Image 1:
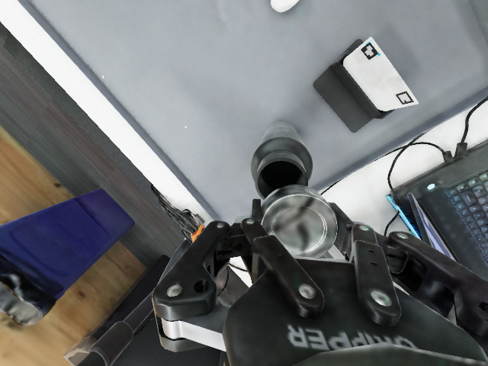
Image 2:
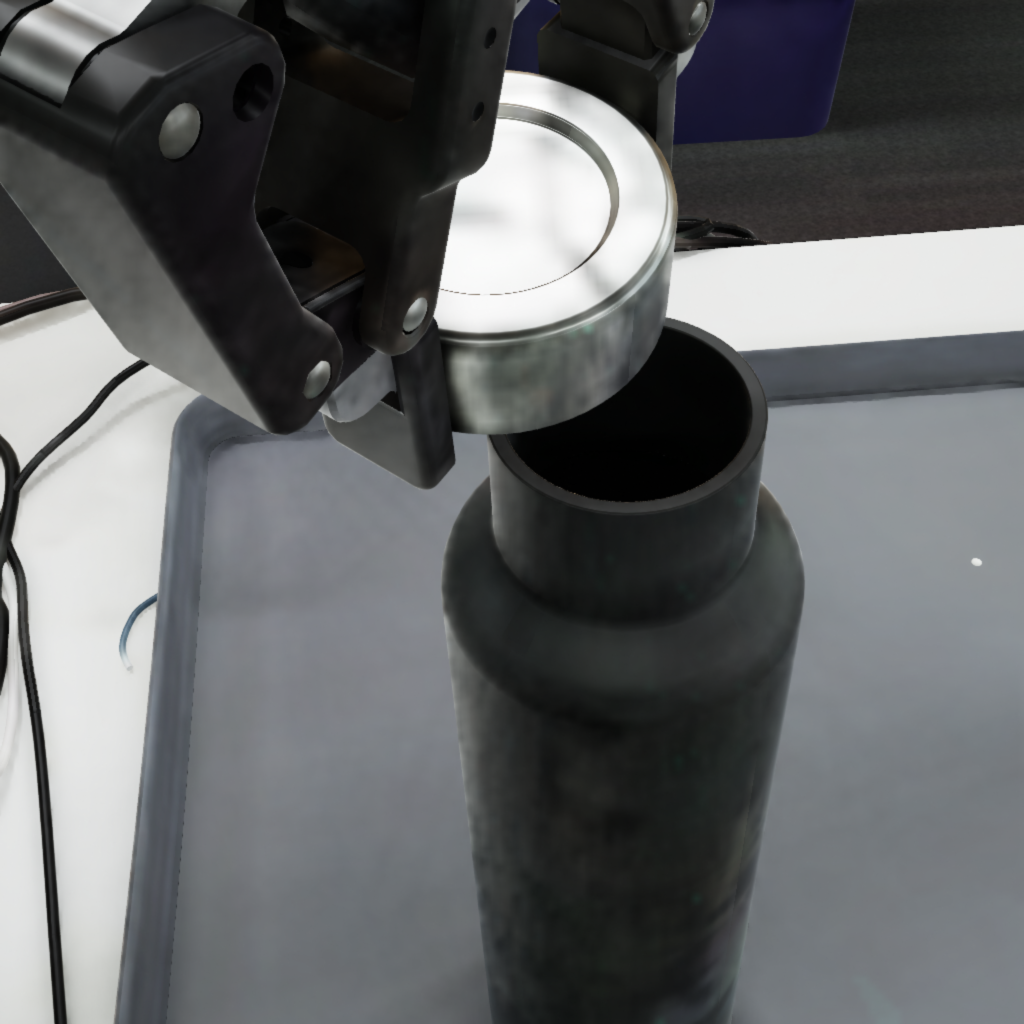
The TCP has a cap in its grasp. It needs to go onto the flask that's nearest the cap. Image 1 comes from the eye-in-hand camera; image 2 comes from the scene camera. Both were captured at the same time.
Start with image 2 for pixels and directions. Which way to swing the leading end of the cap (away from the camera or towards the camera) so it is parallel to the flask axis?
Towards
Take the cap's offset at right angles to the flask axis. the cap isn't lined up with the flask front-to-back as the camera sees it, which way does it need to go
forward, toward the camera
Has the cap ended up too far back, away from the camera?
Yes
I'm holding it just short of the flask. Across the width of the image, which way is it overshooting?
To the left.
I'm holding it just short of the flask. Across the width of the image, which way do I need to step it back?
To the right.
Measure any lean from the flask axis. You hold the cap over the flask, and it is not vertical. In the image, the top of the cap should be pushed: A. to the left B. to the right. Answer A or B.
A
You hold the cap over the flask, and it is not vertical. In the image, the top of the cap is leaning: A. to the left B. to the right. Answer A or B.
B
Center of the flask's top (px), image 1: x=280, y=183
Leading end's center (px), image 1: x=293, y=216
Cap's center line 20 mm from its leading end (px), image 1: x=297, y=229
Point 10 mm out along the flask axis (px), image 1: x=280, y=187
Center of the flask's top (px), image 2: x=626, y=407
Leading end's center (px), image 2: x=491, y=293
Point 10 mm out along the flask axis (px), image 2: x=626, y=365
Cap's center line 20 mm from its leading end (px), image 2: x=488, y=207
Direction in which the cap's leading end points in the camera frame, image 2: [0.01, 0.54, 0.84]
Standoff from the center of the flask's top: 26 mm
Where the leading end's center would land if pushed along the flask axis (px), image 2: x=498, y=405
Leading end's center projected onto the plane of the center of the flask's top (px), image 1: x=291, y=202
